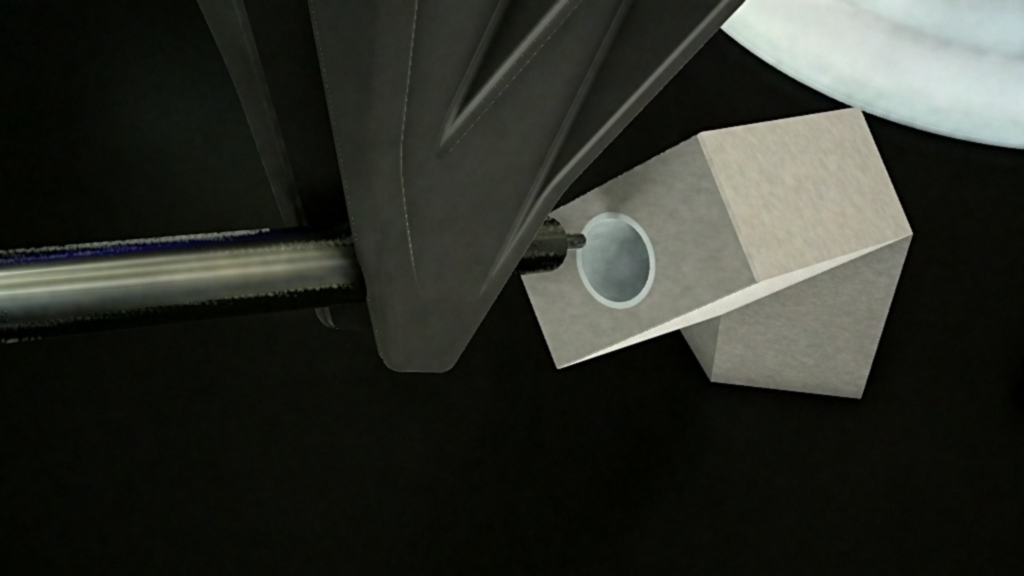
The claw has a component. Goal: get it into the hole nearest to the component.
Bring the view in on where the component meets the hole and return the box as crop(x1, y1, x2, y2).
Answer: crop(480, 140, 740, 400)
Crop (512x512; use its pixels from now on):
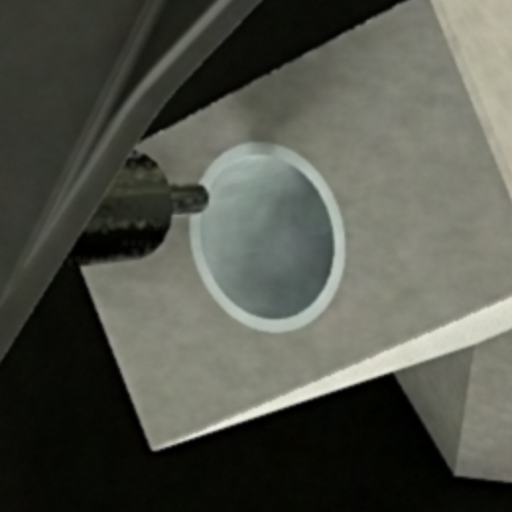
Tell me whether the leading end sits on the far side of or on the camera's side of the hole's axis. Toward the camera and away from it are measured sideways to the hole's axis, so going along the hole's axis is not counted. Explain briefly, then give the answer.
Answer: Leading end at [203, 197], hole at [265, 237]
Gap along the axis ≈ 7.2 mm
Pushed straight in, it lands at [261, 183]
Its miss has a component of 8.8 px towards the camera
Scale that way ≈ 10.54 px/mm
Offset = 8.8 / 10.54 = 0.8 mm
Answer: Camera's side
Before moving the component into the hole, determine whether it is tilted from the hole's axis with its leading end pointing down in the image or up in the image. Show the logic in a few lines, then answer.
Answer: Leading end at [203, 197]
10 mm back along its center line: [121, 205]
If it were straight, that would be at [117, 217]
The difference has a component of 10.9 px up in the image
At about 14.11 px/mm, that's 10.9 / 14.11 = 0.8 mm
Its back end leans asin(0.8 / 10) = 5° that way, so its leading end points down in the image
Answer: Down
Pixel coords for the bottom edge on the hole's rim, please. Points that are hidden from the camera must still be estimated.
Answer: [285, 318]
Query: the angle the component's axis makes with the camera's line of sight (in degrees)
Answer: 36
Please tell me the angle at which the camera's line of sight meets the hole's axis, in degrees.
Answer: 38
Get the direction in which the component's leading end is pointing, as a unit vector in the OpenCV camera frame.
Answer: [0.62, -0.08, 0.78]
